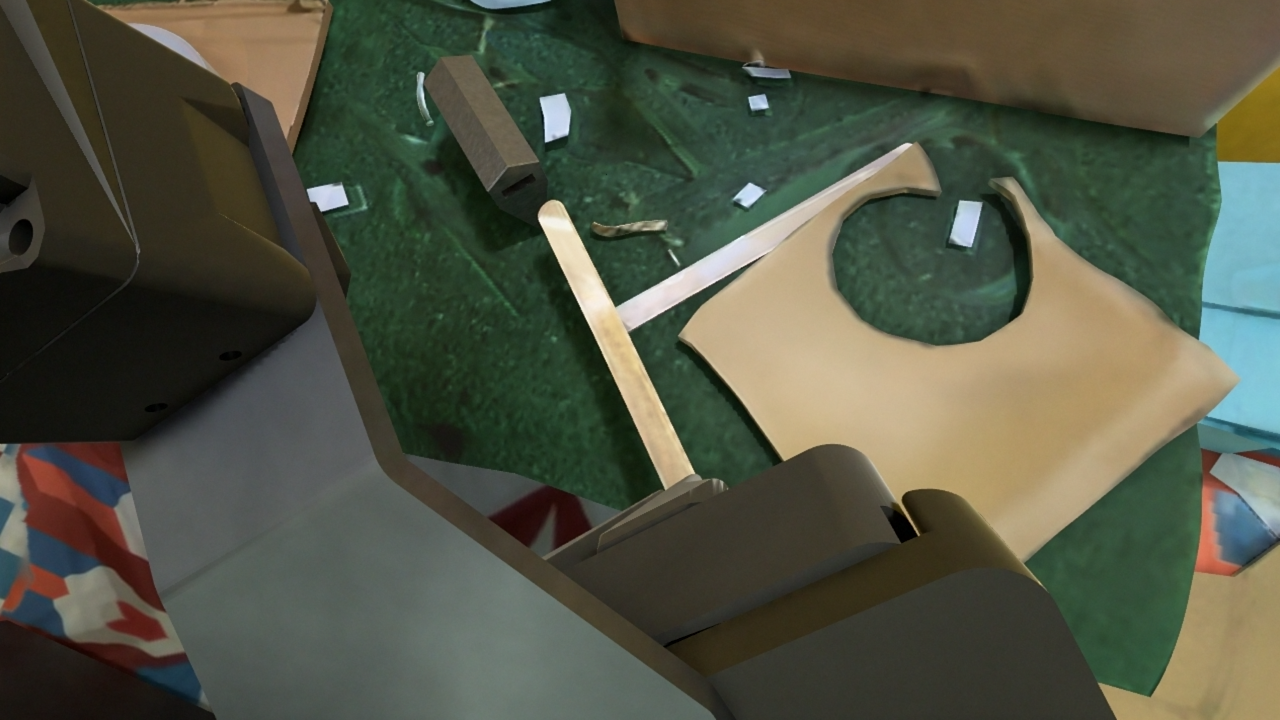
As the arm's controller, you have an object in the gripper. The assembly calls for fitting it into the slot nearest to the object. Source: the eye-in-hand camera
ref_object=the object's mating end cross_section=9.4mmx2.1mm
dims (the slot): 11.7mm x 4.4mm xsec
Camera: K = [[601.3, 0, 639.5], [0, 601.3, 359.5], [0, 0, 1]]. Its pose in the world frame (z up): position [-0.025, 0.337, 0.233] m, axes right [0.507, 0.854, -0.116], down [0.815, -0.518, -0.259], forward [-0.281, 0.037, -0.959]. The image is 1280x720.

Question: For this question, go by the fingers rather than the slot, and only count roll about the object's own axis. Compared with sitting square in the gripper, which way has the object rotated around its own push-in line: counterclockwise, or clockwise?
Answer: It has rotated counterclockwise, by 9 degrees.

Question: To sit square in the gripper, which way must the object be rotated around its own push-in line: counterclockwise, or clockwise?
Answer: It must be rotated clockwise, by 9 degrees.

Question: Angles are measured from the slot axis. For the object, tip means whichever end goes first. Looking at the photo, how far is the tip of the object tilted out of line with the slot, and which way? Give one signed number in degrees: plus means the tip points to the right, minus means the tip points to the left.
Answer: 6°

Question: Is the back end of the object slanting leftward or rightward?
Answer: It slants leftward.

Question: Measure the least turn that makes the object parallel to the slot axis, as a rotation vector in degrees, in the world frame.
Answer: [0, 1, 6]

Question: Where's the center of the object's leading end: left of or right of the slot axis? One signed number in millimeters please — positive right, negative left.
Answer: 4.5

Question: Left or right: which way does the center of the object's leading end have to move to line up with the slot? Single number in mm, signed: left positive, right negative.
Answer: 4.5

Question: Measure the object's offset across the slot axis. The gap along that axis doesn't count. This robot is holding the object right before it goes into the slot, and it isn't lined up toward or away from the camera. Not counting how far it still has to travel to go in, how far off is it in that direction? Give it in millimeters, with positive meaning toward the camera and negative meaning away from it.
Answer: -1.2 mm

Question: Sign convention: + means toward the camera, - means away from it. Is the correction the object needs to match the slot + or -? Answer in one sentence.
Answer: The correction is +.

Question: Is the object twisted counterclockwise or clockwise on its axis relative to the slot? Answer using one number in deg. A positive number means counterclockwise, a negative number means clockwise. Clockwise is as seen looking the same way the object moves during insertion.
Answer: 23

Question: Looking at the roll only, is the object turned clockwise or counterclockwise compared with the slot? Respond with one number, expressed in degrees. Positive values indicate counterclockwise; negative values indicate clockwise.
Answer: 23

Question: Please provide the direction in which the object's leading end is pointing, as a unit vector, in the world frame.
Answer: [-0.99, 0.10, -0.01]

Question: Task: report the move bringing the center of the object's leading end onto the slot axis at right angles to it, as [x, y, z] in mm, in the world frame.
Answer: [0.0, -4.6, 1.0]
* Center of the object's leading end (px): [547, 204]
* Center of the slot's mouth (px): [518, 186]
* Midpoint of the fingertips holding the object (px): [687, 503]
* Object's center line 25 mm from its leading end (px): [577, 268]
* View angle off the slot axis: 54°
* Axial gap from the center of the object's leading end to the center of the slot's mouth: 10.4 mm
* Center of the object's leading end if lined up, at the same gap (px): [533, 210]
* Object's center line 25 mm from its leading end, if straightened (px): [585, 265]
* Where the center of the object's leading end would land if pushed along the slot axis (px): [532, 180]
